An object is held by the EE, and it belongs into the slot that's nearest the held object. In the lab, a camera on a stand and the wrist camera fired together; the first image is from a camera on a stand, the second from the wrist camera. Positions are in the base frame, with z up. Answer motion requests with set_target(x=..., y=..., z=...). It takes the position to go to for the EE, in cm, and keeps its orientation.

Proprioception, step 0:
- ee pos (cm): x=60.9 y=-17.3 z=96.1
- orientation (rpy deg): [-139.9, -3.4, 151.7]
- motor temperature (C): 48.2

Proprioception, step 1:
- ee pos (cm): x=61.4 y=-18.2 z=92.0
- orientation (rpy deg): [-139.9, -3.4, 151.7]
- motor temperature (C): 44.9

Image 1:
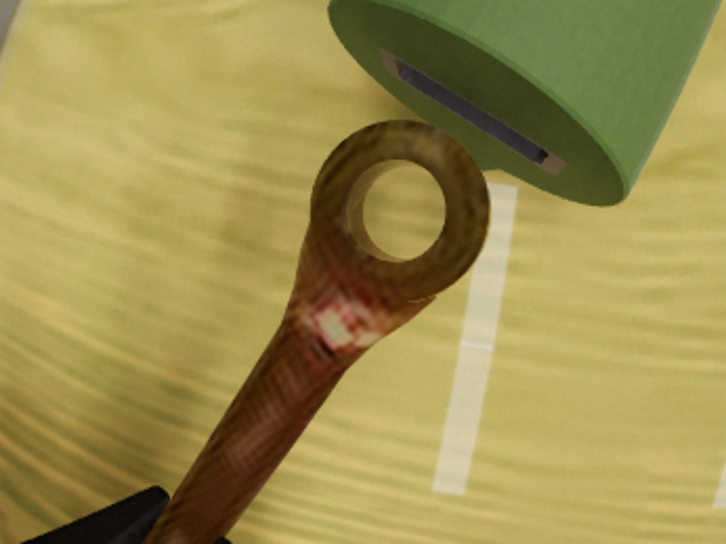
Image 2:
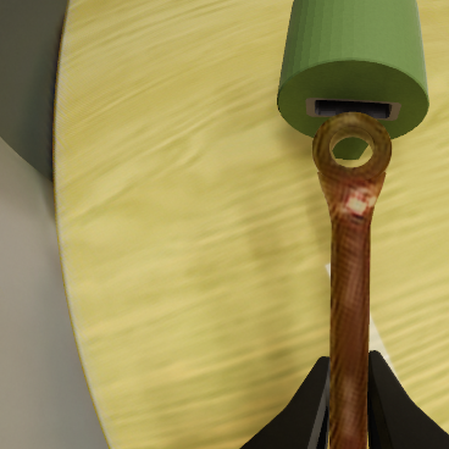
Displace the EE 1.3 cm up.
set_target(x=61.4, y=-18.2, z=93.3)

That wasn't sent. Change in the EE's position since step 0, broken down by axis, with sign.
x=0.5 y=-0.9 z=-4.1
